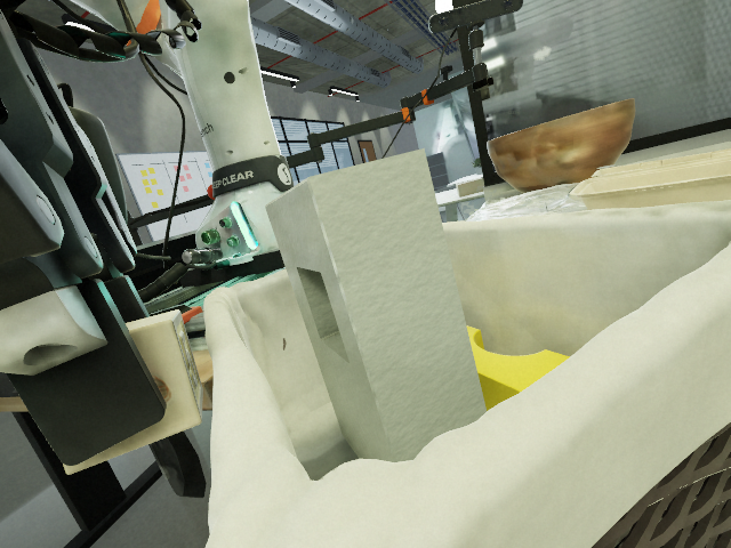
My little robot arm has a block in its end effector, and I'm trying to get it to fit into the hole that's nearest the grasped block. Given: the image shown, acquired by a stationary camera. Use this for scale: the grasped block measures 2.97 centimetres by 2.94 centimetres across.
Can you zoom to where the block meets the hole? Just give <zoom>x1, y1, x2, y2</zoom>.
<zoom>40, 188, 400, 548</zoom>
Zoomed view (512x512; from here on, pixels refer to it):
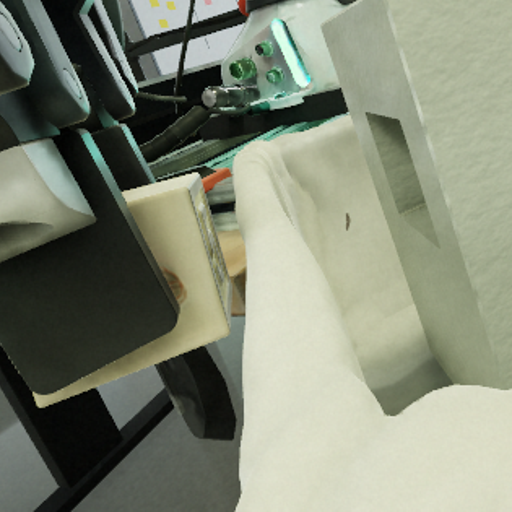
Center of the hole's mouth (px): (399, 174)
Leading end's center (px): (213, 244)
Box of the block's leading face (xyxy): [187, 171, 233, 336]
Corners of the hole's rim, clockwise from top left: (364, 111), (399, 119), (441, 250), (399, 216)
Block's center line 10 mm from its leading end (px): (160, 261)
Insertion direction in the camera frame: [0.87, -0.33, 0.37]
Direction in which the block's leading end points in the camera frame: [0.88, -0.25, 0.40]
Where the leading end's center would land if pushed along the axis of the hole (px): (399, 169)
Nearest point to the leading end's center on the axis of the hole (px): (217, 249)
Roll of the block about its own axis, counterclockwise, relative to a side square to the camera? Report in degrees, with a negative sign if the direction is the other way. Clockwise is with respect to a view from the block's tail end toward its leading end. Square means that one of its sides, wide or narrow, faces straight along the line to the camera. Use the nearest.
-12
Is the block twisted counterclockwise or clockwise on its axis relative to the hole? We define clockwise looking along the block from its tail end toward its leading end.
Counterclockwise
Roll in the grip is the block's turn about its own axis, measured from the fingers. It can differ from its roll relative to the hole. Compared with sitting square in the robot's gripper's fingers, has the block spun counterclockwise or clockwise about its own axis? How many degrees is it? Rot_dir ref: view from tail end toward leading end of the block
Counterclockwise, 2°
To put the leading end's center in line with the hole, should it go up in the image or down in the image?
Down
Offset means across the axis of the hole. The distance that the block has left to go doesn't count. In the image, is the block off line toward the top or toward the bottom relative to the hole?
Toward the top
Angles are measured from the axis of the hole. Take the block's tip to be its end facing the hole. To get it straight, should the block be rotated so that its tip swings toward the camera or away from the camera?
Toward the camera
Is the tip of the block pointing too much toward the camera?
No
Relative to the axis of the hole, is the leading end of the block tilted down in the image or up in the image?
Down
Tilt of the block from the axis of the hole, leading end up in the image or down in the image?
Down
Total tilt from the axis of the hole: 5°
